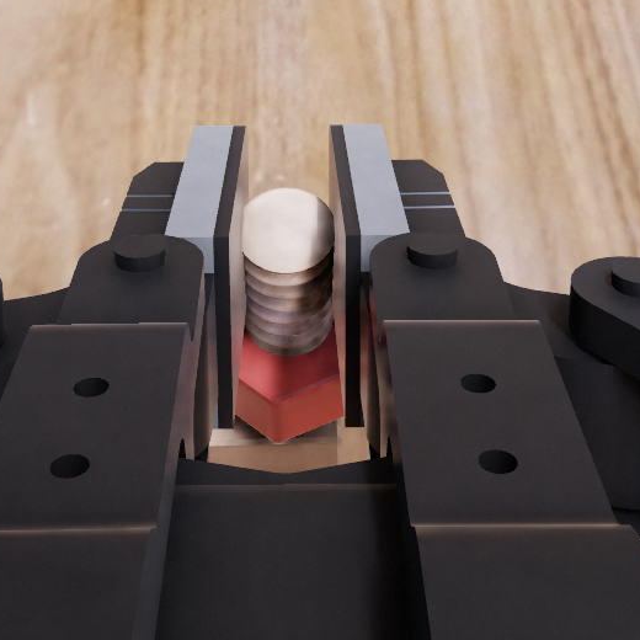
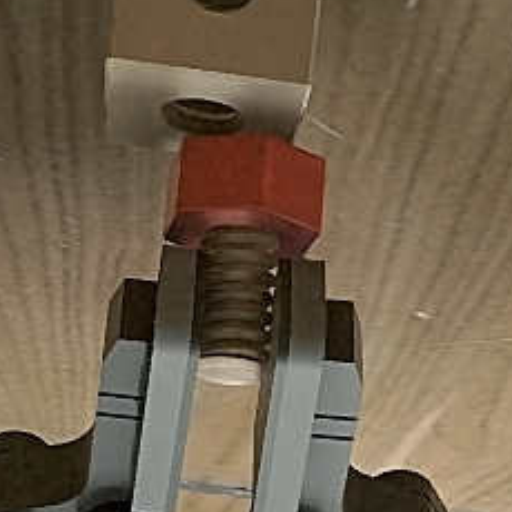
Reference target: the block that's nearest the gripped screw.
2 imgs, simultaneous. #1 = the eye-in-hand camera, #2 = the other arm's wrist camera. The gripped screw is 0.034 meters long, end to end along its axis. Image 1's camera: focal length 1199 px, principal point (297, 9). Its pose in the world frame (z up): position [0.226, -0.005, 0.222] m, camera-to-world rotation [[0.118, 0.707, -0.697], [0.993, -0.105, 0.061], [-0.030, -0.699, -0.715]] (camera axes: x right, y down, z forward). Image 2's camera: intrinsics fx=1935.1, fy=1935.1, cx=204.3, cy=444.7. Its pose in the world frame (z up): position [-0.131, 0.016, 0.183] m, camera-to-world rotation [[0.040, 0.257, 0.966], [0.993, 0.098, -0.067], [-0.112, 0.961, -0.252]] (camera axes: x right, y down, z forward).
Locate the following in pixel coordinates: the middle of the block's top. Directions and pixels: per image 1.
(236, 345)
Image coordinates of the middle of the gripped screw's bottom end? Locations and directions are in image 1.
(288, 359)
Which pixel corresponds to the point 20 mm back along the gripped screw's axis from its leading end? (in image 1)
(287, 284)
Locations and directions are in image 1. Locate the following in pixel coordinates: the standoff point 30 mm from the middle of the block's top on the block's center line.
(221, 229)
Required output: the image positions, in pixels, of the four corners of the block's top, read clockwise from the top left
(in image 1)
(142, 260), (335, 255), (342, 441), (125, 447)
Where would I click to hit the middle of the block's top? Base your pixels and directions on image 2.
(201, 117)
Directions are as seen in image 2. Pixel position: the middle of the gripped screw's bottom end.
(247, 162)
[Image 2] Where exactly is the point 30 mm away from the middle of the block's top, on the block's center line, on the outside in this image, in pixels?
(178, 305)
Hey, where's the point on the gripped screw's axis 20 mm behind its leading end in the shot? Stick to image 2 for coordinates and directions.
(236, 286)
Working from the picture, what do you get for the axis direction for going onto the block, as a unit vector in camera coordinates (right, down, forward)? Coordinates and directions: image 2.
[0.11, -0.96, 0.25]
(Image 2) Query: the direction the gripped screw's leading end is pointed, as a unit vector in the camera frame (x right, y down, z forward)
[0.09, -0.97, 0.24]
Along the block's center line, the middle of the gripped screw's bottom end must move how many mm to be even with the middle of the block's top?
4.2 mm
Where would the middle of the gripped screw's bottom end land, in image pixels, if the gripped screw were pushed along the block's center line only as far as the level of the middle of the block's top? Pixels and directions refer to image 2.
(250, 136)
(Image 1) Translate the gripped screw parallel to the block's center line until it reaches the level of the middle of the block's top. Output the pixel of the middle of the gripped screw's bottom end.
(289, 373)
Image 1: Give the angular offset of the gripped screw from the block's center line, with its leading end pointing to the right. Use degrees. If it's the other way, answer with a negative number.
-1
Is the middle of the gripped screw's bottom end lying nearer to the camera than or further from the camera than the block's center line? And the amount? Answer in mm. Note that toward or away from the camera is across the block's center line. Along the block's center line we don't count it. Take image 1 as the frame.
5.4 mm nearer
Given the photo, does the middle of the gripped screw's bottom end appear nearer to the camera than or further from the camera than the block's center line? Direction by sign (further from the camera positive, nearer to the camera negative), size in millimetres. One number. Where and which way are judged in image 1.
-5.4
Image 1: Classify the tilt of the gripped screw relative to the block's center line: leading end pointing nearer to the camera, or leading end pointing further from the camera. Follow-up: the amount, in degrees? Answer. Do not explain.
1° further
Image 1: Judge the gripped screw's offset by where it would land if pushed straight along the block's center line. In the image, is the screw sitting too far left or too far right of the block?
Right
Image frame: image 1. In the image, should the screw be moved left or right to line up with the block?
Left
